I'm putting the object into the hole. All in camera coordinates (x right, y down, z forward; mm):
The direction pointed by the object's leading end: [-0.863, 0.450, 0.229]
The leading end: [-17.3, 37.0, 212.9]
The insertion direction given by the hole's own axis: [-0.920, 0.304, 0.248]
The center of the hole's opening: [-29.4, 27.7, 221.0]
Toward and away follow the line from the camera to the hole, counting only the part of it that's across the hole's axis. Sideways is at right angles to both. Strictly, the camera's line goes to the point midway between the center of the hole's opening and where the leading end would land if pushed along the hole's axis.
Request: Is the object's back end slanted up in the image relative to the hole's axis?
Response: yes
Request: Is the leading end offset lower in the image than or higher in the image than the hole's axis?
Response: lower
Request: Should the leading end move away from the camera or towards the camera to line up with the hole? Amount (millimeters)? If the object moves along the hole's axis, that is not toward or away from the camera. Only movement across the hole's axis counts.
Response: 4.3 mm away
